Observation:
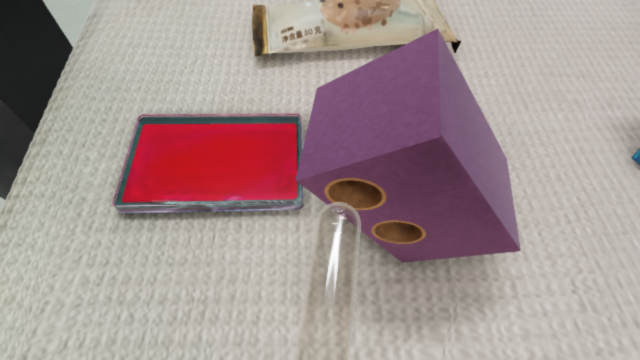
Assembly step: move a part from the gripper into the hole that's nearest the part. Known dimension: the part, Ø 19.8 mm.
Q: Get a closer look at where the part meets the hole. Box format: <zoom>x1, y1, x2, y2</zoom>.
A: <zoom>190, 100, 450, 360</zoom>
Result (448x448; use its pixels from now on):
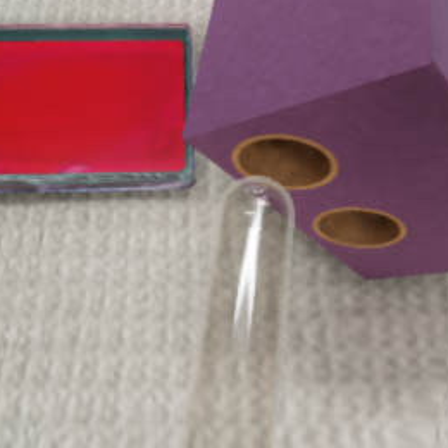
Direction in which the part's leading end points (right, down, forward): [0.14, -0.83, 0.54]
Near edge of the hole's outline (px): (288, 139)
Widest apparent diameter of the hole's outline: 93 px
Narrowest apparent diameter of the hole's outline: 47 px
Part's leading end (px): (260, 181)
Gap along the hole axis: 5.4 mm
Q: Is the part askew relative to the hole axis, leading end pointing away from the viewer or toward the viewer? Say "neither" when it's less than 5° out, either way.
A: neither
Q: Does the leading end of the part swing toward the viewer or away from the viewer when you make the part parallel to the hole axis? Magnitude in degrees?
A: 0°
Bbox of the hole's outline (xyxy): [238, 138, 331, 186]
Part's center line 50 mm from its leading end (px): (236, 375)
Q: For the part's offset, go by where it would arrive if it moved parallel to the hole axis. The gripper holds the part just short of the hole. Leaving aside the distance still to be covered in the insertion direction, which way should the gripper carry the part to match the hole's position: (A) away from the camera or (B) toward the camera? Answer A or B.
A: B
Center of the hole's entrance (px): (284, 164)
